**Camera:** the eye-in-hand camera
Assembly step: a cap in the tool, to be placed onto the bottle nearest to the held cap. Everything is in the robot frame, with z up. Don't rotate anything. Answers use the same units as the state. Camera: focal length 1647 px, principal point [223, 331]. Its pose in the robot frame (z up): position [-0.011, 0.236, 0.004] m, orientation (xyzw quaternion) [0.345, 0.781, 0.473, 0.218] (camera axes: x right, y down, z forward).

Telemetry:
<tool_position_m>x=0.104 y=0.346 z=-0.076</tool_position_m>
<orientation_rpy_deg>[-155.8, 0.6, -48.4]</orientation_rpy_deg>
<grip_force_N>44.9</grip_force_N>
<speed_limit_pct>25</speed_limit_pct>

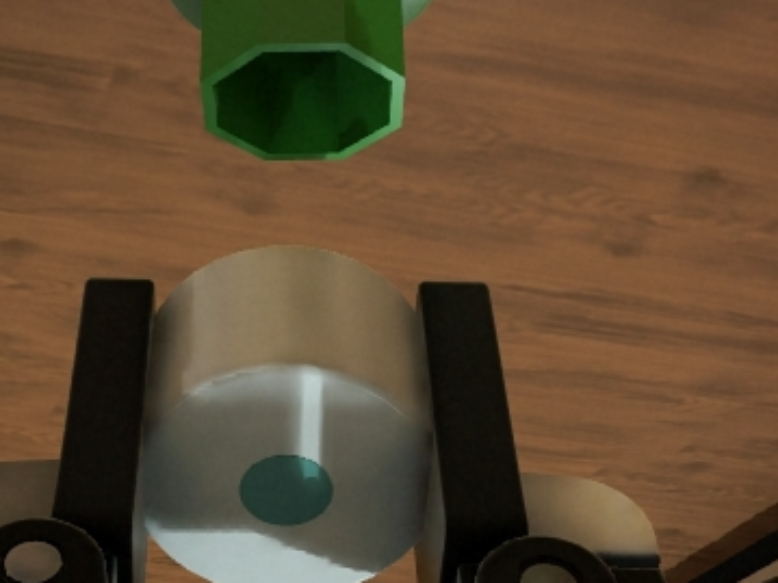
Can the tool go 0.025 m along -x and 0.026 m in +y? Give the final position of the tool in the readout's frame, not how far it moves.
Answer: x=0.079 y=0.372 z=-0.076

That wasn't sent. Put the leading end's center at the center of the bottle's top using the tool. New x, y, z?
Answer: x=0.102 y=0.347 z=-0.108

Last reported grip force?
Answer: 44.9 N
